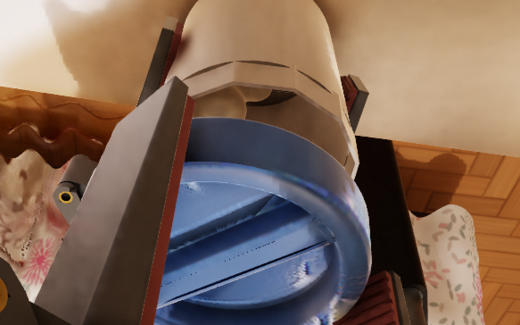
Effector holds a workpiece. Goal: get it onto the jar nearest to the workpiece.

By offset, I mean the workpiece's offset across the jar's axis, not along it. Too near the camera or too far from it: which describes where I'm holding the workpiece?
Too near the camera.
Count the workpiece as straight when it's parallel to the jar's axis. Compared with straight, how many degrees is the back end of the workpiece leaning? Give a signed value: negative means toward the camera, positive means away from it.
+2.4°
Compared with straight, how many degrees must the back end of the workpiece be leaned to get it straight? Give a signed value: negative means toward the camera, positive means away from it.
-2.4°
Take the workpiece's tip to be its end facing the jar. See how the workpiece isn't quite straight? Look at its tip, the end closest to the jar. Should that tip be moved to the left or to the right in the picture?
Left
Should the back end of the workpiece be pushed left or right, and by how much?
Right, 2.5°
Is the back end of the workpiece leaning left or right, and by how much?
Left, 2.5°
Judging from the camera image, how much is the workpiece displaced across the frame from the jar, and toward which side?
6.7 mm toward the left
